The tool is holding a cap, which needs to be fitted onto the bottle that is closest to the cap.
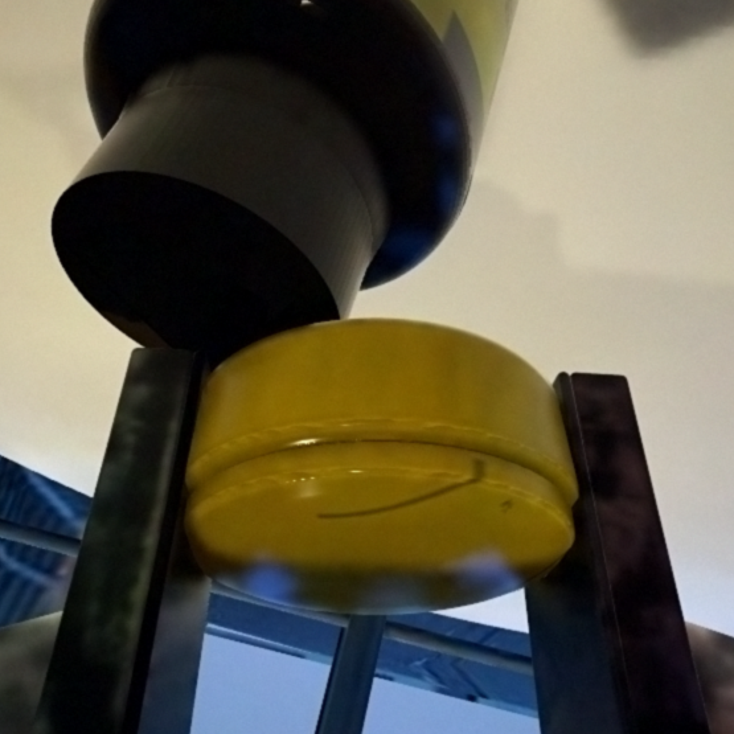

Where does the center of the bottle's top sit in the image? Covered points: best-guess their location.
(199, 298)
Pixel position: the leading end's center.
(377, 434)
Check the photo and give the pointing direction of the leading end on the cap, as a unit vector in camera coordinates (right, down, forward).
[0.00, -0.85, 0.53]
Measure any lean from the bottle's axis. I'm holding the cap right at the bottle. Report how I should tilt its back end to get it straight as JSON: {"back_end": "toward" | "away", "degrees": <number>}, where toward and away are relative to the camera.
{"back_end": "away", "degrees": 4.6}
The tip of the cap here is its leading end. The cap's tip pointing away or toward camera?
away
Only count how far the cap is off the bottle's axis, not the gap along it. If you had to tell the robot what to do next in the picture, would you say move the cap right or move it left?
I'd say move it left.
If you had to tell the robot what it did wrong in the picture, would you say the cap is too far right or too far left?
I'd say it's too far right.
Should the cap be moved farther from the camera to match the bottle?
No
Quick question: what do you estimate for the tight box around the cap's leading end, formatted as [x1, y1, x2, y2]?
[194, 317, 559, 506]
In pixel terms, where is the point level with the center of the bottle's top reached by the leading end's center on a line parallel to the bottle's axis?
(389, 392)
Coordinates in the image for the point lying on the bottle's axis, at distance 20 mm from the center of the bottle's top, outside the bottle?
(116, 459)
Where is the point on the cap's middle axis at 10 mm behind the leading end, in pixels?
(377, 517)
